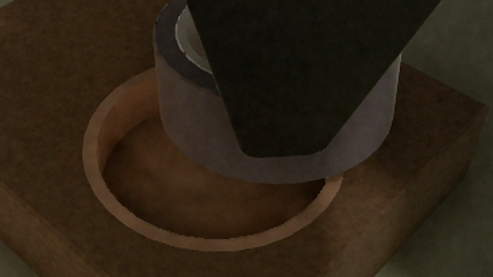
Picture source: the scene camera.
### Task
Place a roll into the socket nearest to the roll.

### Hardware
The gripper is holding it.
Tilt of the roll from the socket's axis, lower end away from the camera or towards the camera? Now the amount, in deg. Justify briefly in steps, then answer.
Lower end at (274, 104)
10 mm back along its center line: (275, 53)
If it were straight, that would be at (278, 57)
The difference has a component of 3.7 px away from the camera
At about 4.28 px/mm, that's 3.7 / 4.28 = 0.9 mm
Its top leans asin(0.9 / 10) = 5° that way, so its lower end points towards the camera
So: 5° towards

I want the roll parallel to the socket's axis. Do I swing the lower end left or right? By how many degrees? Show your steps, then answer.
Lower end at (274, 104)
10 mm back along its center line: (275, 53)
If it were straight, that would be at (278, 57)
The difference has a component of 3.6 px left
At about 6.66 px/mm, that's 3.6 / 6.66 = 0.5 mm
Its top leans asin(0.5 / 10) = 3° that way, so its lower end points right
So: 3° left

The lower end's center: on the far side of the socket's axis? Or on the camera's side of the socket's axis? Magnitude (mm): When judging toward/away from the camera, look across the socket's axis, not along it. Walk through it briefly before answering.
Lower end at (274, 104), socket at (213, 142)
Gap along the axis ≈ 3.6 mm
Pushed straight in, it lands at (272, 120)
Its miss has a component of 26.0 px away from the camera
Scale that way ≈ 4.48 px/mm
Offset = 26.0 / 4.48 = 5.8 mm
So: 5.8 mm to the far side
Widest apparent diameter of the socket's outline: 236 px
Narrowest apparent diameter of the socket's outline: 172 px
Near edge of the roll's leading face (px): (272, 186)
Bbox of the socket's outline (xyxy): [95, 65, 332, 238]
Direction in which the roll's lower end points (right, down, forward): [0.07, 0.80, 0.60]
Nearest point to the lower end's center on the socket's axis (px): (213, 127)
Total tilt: 6°
